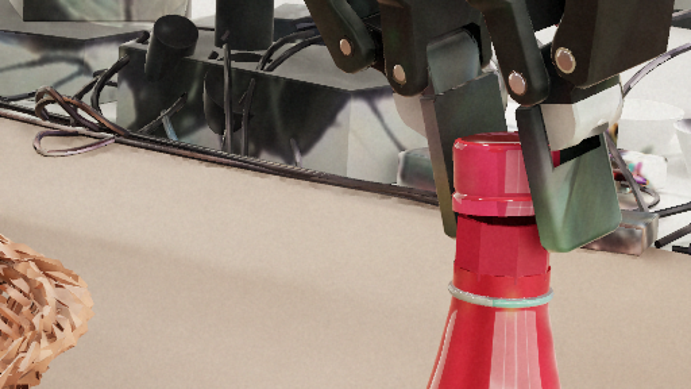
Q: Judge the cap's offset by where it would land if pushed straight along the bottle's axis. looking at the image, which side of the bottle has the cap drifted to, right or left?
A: right
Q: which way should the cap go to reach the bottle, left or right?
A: left
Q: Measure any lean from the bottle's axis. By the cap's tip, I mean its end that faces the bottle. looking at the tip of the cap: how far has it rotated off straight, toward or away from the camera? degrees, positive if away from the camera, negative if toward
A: -5°
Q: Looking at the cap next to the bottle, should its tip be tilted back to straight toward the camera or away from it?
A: Its tip should be tilted back away from the camera.
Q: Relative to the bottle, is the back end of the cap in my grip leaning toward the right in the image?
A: No
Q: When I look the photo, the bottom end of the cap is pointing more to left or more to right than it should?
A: right
